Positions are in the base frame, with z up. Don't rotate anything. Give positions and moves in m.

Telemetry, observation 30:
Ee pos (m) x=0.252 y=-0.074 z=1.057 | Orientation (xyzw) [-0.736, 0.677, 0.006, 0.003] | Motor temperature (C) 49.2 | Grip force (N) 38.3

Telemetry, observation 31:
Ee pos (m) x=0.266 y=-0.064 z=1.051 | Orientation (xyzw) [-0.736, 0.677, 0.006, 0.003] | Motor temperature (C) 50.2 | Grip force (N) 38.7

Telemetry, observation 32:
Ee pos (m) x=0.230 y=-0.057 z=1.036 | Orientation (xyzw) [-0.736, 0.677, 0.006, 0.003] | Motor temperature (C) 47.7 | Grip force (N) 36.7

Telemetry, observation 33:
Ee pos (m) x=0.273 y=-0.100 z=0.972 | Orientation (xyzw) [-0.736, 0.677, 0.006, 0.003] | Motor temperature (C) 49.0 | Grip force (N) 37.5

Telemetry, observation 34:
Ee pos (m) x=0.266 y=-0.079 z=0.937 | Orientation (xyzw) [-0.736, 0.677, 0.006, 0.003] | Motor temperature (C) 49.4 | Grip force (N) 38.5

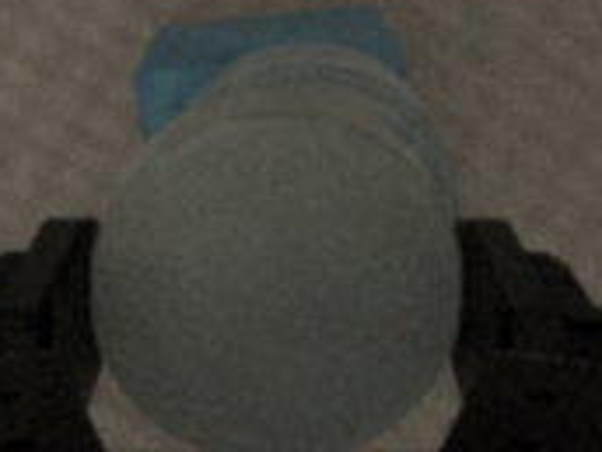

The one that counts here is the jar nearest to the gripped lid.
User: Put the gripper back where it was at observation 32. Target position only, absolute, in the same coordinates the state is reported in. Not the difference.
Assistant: x=0.230 y=-0.057 z=1.036
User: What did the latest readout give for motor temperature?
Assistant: 49.4 C
